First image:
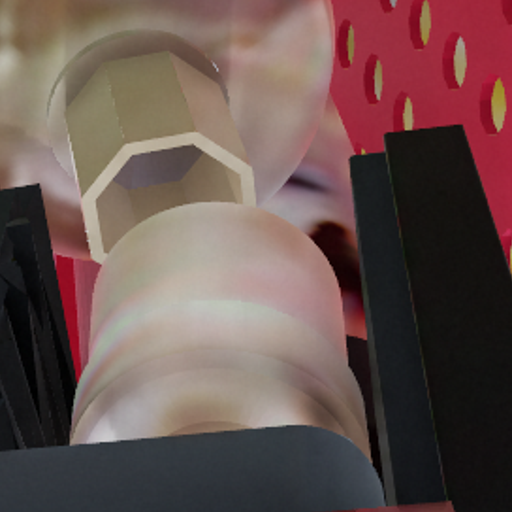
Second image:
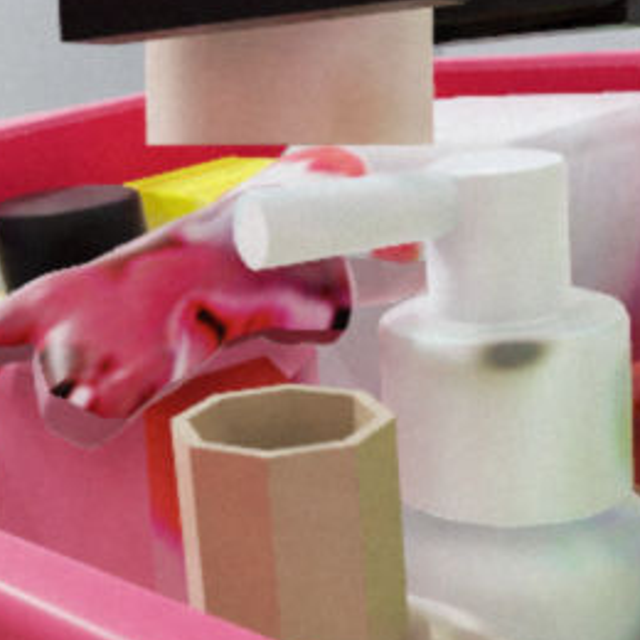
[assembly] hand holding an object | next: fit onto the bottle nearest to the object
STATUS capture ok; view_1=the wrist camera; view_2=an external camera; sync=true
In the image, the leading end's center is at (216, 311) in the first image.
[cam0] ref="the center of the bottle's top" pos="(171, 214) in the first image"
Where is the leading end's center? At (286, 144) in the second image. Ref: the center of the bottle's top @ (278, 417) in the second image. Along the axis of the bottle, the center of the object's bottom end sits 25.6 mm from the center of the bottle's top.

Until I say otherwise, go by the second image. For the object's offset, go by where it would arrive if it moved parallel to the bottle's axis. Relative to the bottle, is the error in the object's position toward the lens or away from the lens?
Toward the lens
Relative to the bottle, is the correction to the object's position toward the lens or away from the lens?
Away from the lens
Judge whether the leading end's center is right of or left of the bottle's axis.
Right
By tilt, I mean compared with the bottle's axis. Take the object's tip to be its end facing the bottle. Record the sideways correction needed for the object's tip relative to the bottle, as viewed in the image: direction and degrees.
Right, 6.4°
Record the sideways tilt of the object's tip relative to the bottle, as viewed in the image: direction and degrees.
Left, 6.4°
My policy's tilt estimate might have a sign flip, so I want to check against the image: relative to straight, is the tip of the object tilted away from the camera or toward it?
The tip is tilted toward the camera.
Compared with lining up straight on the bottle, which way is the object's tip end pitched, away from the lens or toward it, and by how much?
Toward the lens, 8.7°
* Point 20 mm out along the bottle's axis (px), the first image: (200, 313)
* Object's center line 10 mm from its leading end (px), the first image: (213, 371)
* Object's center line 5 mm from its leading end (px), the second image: (288, 85)
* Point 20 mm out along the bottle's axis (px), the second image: (260, 205)
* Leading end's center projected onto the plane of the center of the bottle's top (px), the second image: (308, 425)
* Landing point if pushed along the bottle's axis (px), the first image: (176, 184)
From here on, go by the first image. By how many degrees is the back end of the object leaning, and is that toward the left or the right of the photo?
10.5°, toward the left.
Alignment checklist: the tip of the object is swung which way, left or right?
right
